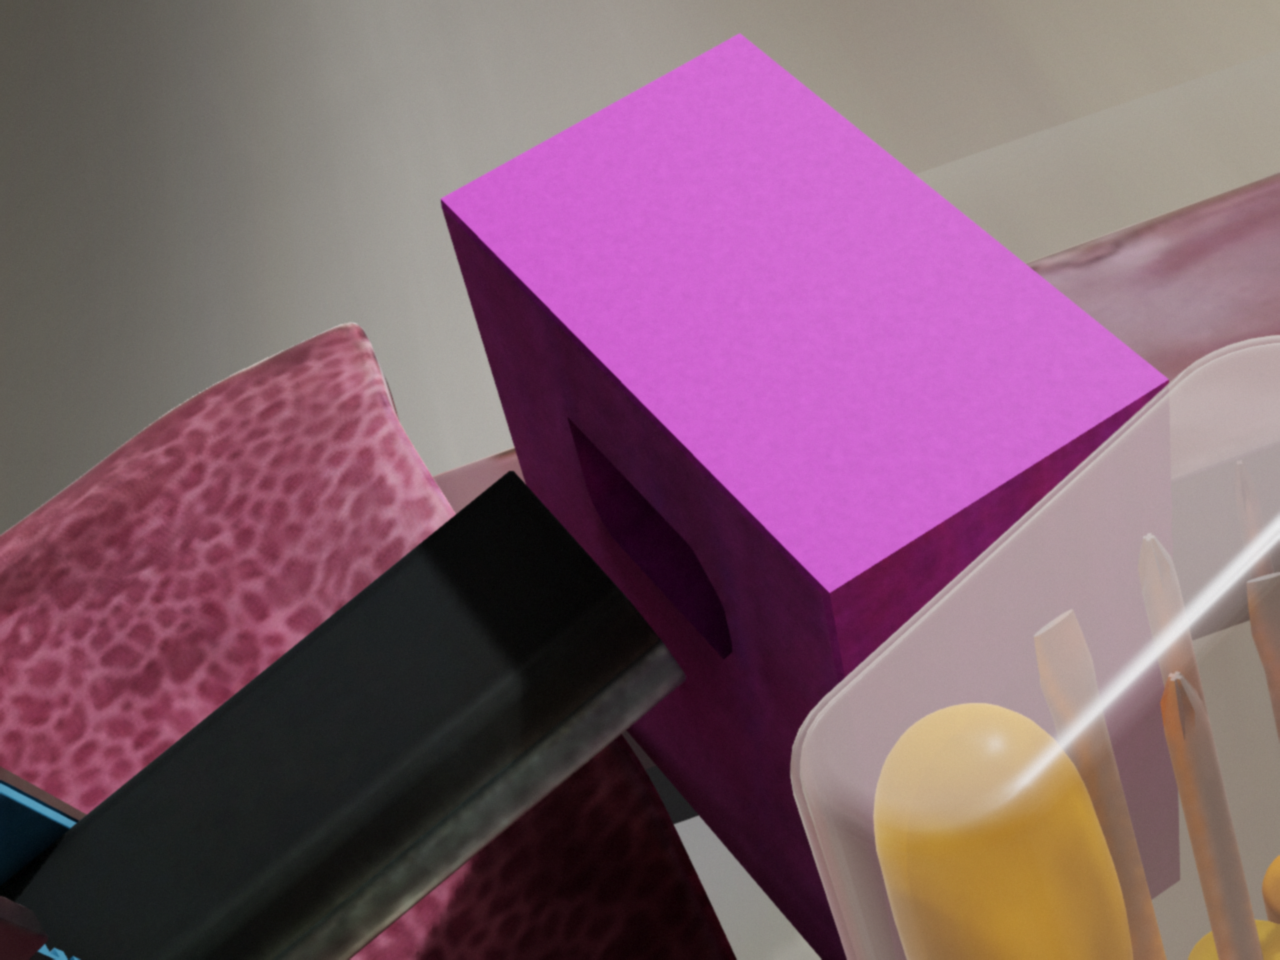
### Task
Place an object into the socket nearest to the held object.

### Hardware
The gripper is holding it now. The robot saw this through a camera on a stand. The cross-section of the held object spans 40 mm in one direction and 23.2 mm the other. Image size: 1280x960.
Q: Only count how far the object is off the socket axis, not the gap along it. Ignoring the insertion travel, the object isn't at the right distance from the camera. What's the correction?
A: Bring it closer to the camera.
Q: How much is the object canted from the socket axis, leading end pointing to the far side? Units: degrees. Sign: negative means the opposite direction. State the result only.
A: -10
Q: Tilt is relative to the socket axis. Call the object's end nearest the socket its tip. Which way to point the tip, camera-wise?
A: Away from the camera.
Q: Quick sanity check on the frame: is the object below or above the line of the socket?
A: Below
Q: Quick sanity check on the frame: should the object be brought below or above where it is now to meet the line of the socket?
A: Above
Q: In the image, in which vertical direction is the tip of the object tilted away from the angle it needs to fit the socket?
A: Up
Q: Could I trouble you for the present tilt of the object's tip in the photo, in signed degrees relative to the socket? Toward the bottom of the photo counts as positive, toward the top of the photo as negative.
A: -8°
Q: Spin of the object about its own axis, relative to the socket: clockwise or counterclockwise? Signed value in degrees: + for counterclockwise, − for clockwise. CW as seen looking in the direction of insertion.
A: -1
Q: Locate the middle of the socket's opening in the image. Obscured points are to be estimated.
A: [652, 544]
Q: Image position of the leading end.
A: [605, 580]
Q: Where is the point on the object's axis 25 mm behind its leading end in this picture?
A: [479, 684]
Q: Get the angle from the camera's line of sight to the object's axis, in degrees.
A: 87
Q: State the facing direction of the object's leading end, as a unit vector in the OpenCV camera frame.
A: [0.77, -0.63, 0.09]
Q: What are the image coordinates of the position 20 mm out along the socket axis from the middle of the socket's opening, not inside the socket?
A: [542, 611]
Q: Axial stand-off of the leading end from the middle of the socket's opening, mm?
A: 8 mm
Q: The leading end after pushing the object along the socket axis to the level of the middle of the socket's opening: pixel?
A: [646, 555]
